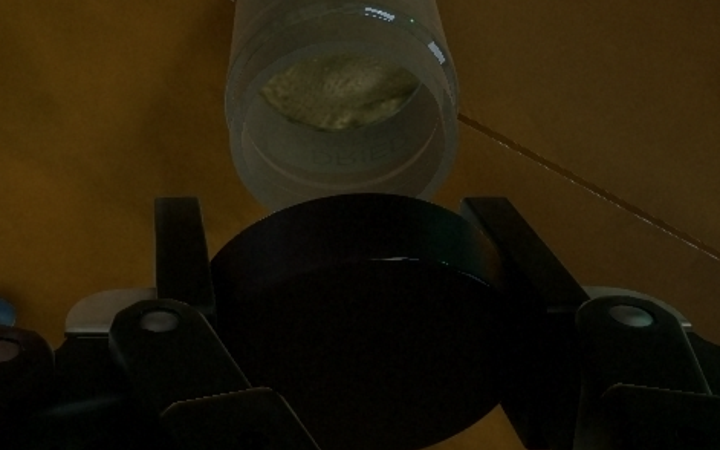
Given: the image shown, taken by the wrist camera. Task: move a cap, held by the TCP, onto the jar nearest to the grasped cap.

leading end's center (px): (346, 303)
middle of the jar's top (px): (342, 141)
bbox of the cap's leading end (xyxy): [193, 191, 503, 396]
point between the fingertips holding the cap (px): (324, 248)
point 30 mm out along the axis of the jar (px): (350, 248)
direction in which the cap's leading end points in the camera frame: [0.00, -0.63, 0.77]
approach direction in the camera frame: [0.13, -0.50, 0.85]
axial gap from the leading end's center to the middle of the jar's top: 36.7 mm
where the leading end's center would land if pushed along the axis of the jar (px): (338, 164)
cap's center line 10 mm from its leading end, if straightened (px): (350, 351)

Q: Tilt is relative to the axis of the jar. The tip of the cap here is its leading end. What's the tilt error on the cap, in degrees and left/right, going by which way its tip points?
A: 5.8° left

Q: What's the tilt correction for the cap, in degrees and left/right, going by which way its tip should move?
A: 5.8° right

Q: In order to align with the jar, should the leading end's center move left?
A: no

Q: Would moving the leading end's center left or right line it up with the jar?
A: right

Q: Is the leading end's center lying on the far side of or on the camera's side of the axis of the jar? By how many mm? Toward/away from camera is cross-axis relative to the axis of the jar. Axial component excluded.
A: 4.6 mm to the far side

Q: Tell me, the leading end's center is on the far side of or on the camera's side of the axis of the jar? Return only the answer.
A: far side

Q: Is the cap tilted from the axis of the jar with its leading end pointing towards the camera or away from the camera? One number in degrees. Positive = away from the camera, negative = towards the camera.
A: -9.7

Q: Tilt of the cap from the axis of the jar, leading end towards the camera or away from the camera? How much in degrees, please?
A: 9.7° towards
